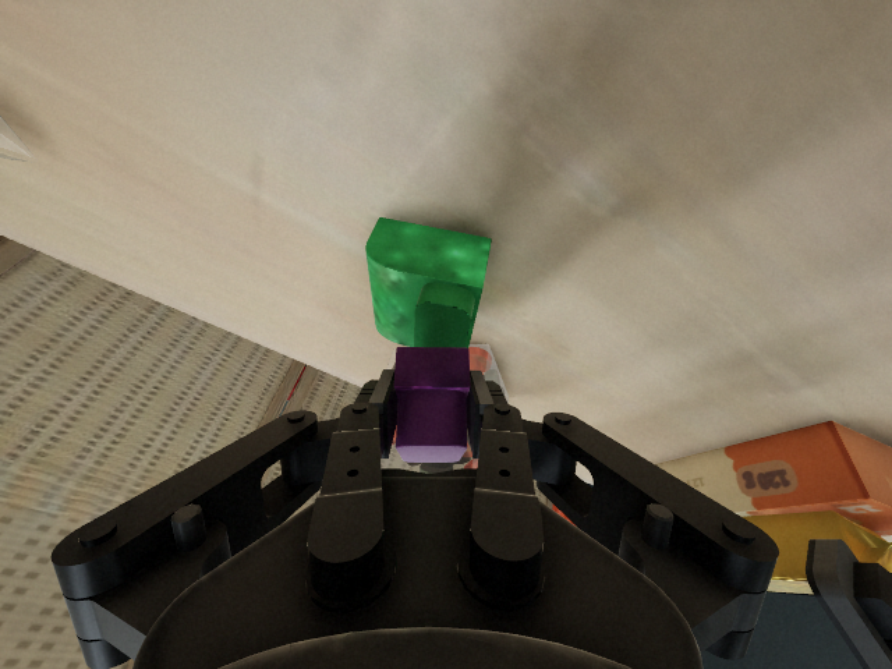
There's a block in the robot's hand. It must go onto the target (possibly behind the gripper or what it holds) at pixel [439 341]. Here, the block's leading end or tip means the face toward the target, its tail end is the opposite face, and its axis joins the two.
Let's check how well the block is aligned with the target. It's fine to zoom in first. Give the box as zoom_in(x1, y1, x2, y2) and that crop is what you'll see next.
zoom_in(300, 250, 580, 530)
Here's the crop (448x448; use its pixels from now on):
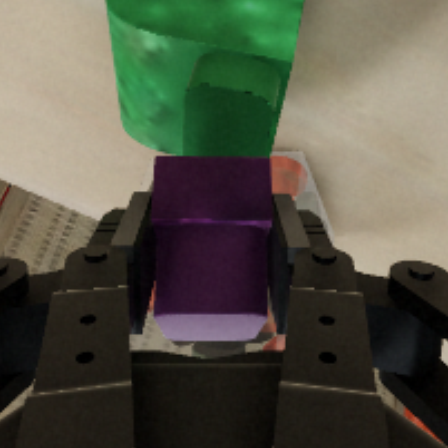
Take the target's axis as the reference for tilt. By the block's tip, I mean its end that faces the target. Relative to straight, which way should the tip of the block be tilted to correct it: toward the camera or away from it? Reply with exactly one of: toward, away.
away
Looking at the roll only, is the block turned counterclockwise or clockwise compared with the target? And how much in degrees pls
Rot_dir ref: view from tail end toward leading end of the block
counterclockwise, 1 deg
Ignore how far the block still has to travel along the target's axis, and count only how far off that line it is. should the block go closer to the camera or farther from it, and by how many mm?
closer to the camera, 2.6 mm
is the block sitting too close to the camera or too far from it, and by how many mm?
too far from the camera, 2.6 mm
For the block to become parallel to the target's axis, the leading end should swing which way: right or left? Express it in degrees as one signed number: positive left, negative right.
-13
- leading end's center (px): [212, 197]
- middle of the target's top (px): [223, 147]
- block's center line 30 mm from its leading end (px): [211, 296]
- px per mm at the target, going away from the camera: 1.8
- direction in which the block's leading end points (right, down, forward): [-0.01, -0.90, 0.44]
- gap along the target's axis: 17.4 mm
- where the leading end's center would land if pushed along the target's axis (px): [223, 152]
